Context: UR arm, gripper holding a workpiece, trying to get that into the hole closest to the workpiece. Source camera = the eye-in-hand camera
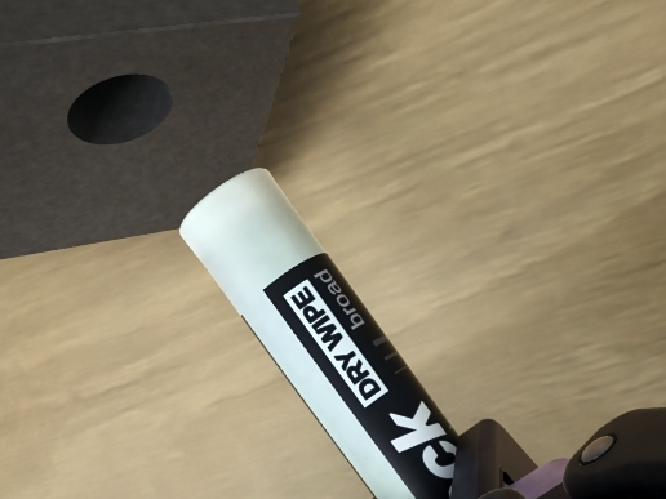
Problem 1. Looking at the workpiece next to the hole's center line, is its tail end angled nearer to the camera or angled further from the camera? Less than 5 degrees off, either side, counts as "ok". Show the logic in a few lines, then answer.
If it were straight, the workpiece would be seen about 60° from end-on
It's seen about 74° from end-on
Its tail end leans 74 - 60 = 14° further from the camera, so its leading end points nearer to the camera
=> further
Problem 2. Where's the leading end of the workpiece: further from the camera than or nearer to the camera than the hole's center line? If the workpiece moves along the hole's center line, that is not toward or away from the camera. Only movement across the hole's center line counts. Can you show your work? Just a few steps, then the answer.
Leading end at (223, 201), hole at (121, 110)
Gap along the axis ≈ 26.6 mm
Pushed straight in, it lands at (175, 78)
Its miss has a component of 12.9 px nearer to the camera
Scale that way ≈ 3.45 px/mm
Offset = 12.9 / 3.45 = 3.7 mm
=> nearer
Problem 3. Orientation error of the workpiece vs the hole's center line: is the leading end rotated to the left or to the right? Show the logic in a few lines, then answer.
Leading end at (223, 201)
50 mm back along its center line: (398, 441)
If it were straight, that would be at (325, 467)
The difference has a component of 81.9 px to the right
At about 6.28 px/mm, that's 81.9 / 6.28 = 13.0 mm
Its tail end leans asin(13.0 / 50) = 15° that way, so its leading end points to the left
=> left
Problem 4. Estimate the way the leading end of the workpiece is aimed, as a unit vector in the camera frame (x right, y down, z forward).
[-0.59, -0.80, 0.10]
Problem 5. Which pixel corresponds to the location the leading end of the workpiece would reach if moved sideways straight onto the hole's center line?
(165, 233)
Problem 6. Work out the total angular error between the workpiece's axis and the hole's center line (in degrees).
20 degrees
